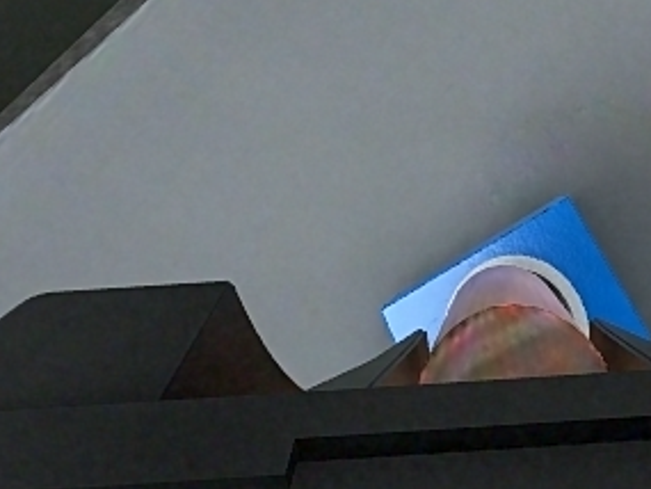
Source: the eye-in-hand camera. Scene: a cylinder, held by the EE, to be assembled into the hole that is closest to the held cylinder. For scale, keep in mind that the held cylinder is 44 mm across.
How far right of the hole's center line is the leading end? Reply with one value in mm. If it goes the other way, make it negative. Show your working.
Leading end at (505, 328), hole at (516, 334)
Gap along the axis ≈ 2.0 mm
Pushed straight in, it lands at (505, 327)
Its miss has a component of 11.1 px left
Scale that way ≈ 2.65 px/mm
Offset = 11.1 / 2.65 = 4.2 mm
=> -4.2
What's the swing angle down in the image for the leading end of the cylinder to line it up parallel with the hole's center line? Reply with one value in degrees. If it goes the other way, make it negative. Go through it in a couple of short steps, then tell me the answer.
Leading end at (505, 328)
50 mm back along its center line: (509, 364)
If it were straight, that would be at (507, 367)
The difference has a component of 2.9 px up in the image
At about 4.01 px/mm, that's 2.9 / 4.01 = 0.7 mm
Its tail end leans asin(0.7 / 50) = 1° that way, so its leading end points down in the image
=> -1
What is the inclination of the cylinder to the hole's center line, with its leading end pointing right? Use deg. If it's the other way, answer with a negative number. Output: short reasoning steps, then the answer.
Leading end at (505, 328)
50 mm back along its center line: (509, 364)
If it were straight, that would be at (507, 367)
The difference has a component of 1.7 px right
At about 3.48 px/mm, that's 1.7 / 3.48 = 0.5 mm
Its tail end leans asin(0.5 / 50) = 1° that way, so its leading end points left
=> -1
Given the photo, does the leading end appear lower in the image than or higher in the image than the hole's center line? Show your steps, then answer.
Leading end at (505, 328), hole at (516, 334)
Gap along the axis ≈ 2.0 mm
Pushed straight in, it lands at (505, 327)
Its miss has a component of 6.4 px up in the image
Scale that way ≈ 3.0 px/mm
Offset = 6.4 / 3.0 = 2.1 mm
=> higher
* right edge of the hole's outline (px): (576, 334)
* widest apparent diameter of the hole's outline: 136 px
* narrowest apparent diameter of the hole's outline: 119 px
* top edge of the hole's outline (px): (515, 268)
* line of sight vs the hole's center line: 12°
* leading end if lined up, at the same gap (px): (516, 335)
